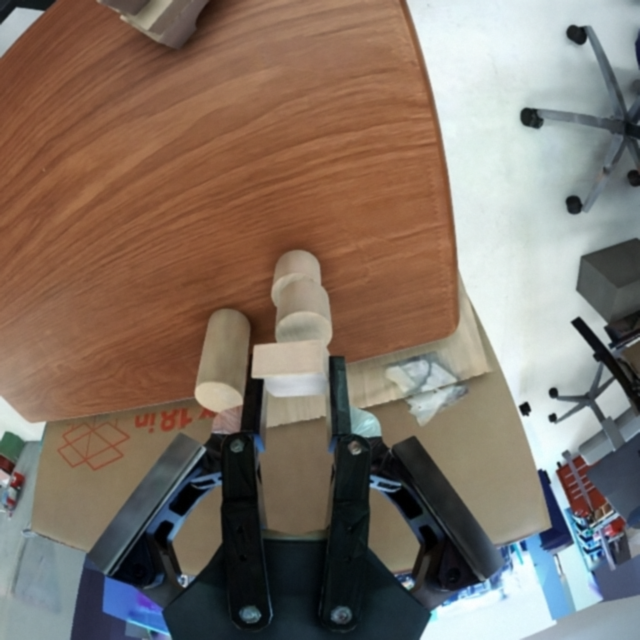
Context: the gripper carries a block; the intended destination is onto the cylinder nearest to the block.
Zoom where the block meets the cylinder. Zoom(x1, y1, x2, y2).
zoom(230, 280, 370, 420)
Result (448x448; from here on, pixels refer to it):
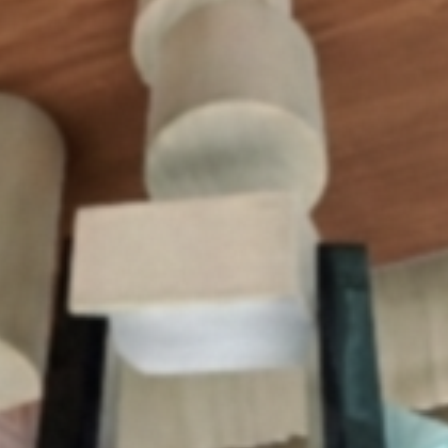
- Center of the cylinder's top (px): [236, 177]
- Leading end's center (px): [212, 240]
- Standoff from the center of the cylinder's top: 18 mm
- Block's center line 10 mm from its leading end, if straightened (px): [211, 293]
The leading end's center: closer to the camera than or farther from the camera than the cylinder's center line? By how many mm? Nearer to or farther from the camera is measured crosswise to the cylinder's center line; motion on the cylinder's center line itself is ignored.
Closer, 4 mm
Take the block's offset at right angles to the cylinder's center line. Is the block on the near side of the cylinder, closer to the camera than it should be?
Yes
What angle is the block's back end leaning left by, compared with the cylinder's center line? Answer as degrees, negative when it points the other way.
1
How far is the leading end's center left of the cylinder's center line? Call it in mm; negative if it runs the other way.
3
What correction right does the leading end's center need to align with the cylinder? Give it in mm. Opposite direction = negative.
3
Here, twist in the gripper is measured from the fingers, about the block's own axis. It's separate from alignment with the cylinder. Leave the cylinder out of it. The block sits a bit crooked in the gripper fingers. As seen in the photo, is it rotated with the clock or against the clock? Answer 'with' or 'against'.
against
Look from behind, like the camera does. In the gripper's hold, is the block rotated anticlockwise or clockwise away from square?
It's rotated anticlockwise by 15 degrees.
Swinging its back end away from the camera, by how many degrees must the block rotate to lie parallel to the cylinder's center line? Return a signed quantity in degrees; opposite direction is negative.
-23
